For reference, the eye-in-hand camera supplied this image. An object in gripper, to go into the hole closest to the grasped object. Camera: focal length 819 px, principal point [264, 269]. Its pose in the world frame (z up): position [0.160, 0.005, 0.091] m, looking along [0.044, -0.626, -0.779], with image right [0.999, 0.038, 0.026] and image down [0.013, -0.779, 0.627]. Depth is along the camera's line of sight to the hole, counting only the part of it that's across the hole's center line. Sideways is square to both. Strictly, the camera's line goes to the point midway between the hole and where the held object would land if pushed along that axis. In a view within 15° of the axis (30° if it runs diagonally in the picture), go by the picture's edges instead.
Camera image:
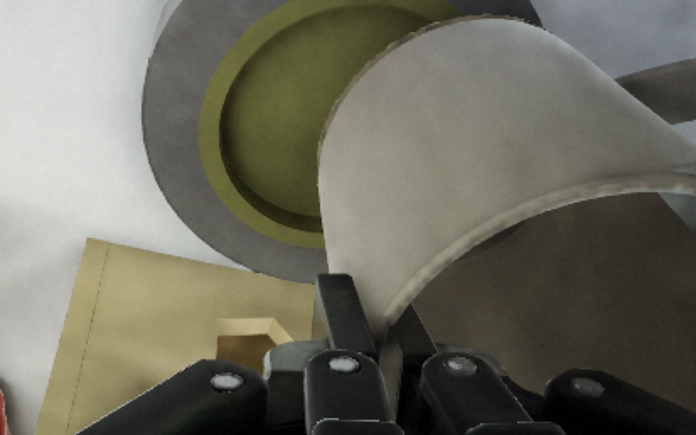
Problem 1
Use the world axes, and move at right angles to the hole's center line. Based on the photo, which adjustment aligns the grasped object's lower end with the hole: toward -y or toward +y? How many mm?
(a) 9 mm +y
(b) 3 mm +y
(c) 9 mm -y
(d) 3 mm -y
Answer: c
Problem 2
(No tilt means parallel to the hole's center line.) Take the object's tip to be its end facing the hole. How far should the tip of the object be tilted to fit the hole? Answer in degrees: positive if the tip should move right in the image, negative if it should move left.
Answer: +3°
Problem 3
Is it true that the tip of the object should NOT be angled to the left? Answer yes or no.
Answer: yes
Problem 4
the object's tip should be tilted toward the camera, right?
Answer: yes
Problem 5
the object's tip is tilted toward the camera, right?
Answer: no
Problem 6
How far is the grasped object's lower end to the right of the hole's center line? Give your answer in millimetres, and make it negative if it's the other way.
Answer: 29
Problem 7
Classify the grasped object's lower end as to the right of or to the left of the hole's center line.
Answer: right
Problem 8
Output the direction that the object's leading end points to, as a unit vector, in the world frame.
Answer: [-0.02, -0.09, -1.00]
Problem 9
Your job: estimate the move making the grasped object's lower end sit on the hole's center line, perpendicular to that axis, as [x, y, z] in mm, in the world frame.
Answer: [-27.7, -8.7, 0.0]
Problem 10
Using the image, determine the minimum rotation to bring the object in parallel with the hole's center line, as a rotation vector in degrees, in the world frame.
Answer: [5, -1, 0]
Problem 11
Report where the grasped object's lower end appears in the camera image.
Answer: [452, 150]
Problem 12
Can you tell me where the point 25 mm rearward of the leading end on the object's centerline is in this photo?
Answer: [473, 190]
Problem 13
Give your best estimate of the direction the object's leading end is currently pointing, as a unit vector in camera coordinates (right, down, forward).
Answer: [-0.05, -0.55, 0.83]
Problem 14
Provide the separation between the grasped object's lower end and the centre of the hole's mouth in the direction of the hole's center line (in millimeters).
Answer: 27
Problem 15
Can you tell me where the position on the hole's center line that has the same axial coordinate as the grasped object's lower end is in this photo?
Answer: [356, 173]
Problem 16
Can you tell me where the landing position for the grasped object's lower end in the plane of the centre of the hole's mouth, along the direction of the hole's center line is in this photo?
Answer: [434, 107]
